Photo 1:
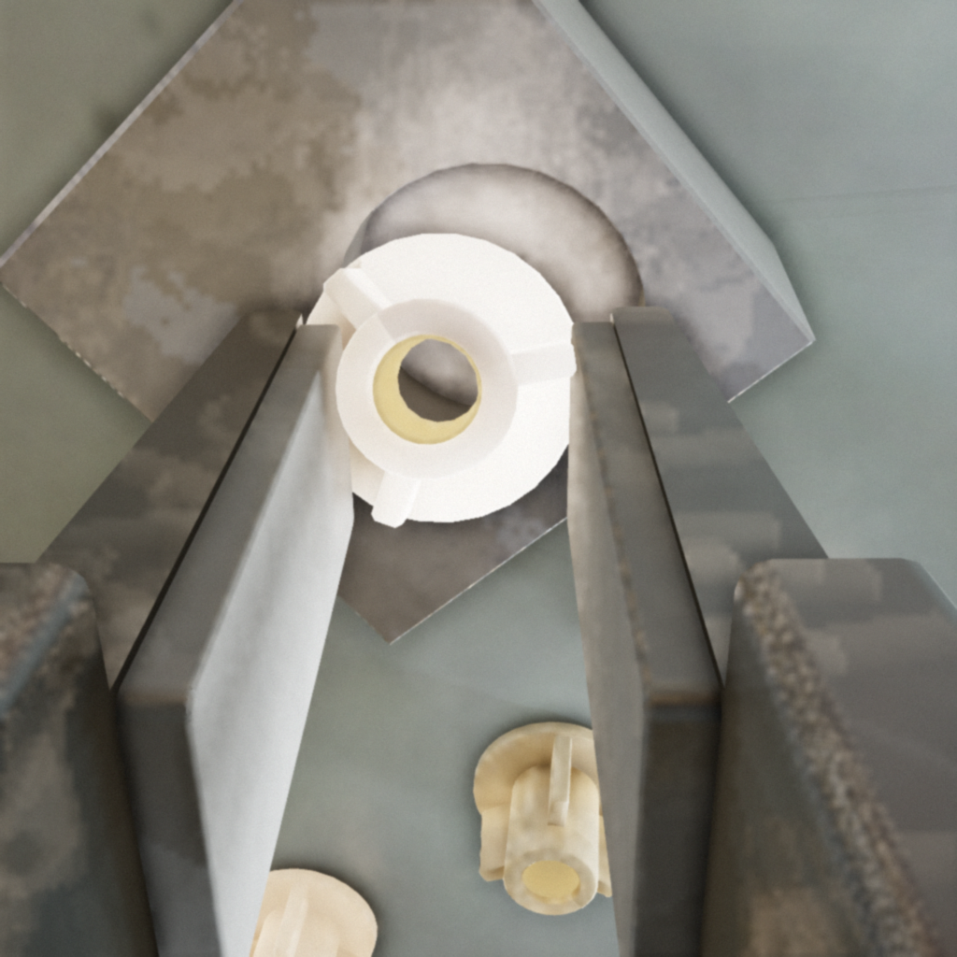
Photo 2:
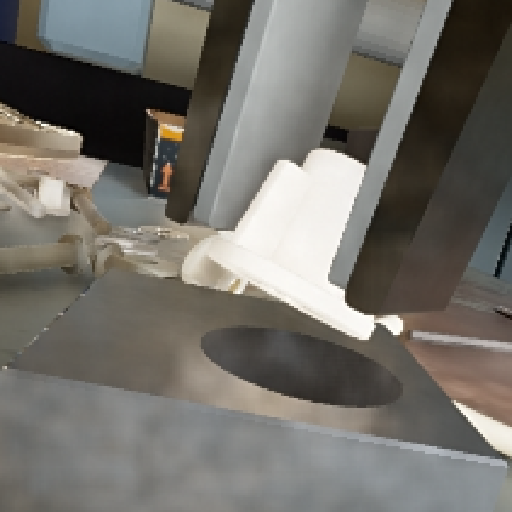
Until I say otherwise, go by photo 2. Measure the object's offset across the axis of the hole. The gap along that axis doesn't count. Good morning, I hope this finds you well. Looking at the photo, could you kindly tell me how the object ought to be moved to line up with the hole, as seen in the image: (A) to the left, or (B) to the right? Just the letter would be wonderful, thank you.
B
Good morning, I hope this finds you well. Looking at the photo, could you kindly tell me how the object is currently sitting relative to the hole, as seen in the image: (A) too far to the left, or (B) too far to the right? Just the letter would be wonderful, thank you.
A
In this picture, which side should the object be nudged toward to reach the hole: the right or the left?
It should be nudged toward the right.
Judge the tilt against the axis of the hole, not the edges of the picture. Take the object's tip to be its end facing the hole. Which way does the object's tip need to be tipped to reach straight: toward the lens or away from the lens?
Away from the lens, by 15°.
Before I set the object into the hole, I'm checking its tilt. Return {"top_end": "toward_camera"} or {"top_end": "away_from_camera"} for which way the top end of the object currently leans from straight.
{"top_end": "away_from_camera"}
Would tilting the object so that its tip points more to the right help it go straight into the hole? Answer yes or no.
yes
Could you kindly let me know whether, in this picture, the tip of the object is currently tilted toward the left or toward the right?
The tip is tilted toward the left.
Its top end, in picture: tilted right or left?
right
